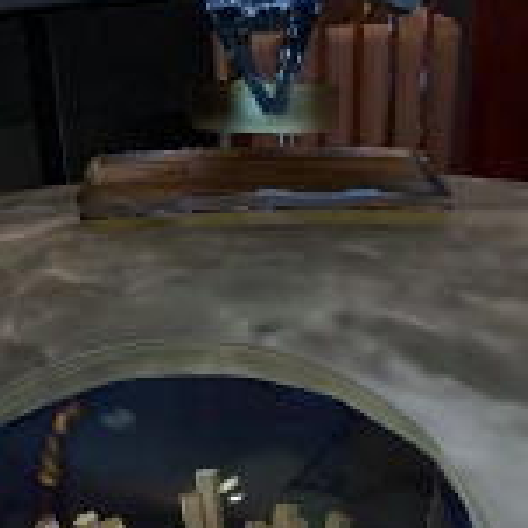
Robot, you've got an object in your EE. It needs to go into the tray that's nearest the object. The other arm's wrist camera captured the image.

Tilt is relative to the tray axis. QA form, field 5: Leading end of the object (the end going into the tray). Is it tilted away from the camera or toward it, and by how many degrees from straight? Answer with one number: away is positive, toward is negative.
-10°
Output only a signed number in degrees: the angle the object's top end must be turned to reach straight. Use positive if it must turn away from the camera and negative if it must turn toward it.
-10
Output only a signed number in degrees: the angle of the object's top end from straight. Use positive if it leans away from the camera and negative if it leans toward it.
10
